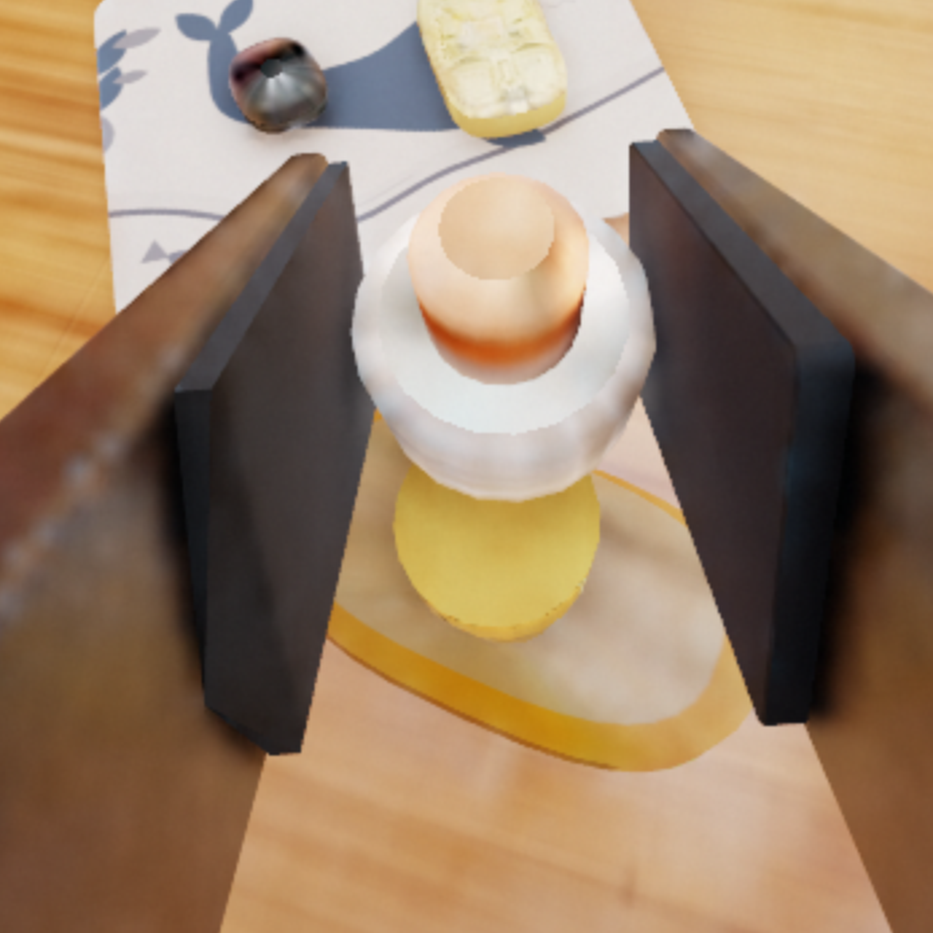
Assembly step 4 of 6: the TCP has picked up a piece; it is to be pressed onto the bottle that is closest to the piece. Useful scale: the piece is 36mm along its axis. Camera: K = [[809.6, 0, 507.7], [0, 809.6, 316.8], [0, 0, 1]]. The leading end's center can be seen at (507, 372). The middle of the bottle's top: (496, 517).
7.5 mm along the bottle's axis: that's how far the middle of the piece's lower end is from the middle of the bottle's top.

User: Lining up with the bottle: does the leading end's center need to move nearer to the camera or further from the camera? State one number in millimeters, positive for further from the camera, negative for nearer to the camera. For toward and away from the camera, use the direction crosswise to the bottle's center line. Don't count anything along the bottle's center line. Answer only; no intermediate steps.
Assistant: -15.3
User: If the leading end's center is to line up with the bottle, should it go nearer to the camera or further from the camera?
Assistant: nearer
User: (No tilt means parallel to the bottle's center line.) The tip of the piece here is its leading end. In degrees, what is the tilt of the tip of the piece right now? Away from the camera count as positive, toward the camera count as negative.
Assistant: +4°
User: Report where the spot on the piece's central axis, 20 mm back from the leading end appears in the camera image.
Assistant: (502, 307)
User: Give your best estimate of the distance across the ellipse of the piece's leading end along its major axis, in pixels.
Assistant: 256
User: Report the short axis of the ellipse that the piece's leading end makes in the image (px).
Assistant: 241
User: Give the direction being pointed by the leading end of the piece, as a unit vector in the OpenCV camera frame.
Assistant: [0.02, 0.38, 0.92]
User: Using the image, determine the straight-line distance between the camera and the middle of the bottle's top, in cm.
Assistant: 10.1 cm
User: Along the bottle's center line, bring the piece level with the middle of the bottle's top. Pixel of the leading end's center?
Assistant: (510, 395)
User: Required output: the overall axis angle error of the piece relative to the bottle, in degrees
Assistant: 4
